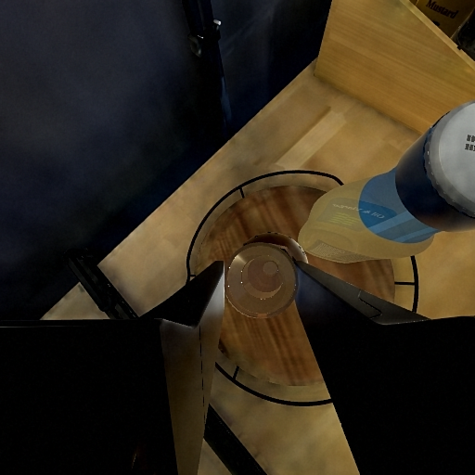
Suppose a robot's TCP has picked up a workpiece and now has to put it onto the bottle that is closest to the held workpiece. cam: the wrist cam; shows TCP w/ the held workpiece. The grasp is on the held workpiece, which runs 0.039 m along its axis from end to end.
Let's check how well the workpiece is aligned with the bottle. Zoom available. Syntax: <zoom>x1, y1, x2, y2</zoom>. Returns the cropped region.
<zoom>180, 220, 330, 370</zoom>
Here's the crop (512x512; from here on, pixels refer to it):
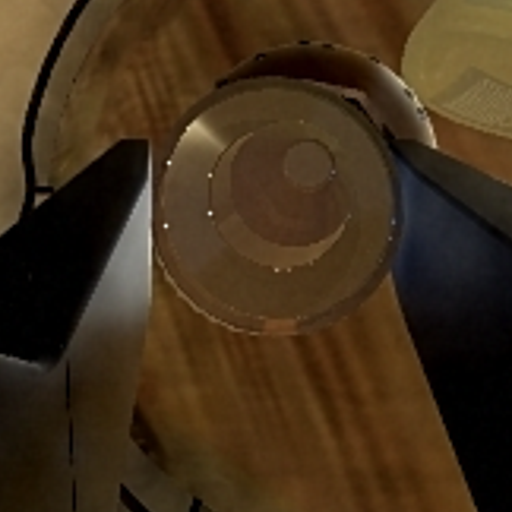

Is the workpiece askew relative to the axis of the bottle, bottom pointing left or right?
left

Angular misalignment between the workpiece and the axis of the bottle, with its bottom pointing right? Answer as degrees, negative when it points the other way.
-8

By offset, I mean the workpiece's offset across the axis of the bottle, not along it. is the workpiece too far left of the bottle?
yes

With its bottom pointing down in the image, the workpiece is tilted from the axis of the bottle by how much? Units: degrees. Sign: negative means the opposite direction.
8

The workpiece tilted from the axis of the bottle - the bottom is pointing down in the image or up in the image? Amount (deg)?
8° down

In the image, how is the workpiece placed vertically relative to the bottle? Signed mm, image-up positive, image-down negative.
-8.6 mm

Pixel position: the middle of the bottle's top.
(318, 157)

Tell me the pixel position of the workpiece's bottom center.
(262, 215)

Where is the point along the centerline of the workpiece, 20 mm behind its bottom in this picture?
(281, 194)

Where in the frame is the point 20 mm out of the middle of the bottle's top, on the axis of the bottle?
(324, 150)

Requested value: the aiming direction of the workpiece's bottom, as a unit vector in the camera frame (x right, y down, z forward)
[-0.03, 0.30, 0.95]

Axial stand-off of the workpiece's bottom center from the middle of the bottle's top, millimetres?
Hard to tell from nearly end-on: probably 7 to 21 mm. A look from the side would settle it.

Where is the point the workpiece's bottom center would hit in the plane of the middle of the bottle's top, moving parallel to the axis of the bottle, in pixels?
(265, 212)

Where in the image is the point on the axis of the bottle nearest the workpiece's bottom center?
(323, 150)

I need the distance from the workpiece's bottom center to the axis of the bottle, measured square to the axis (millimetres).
12.0
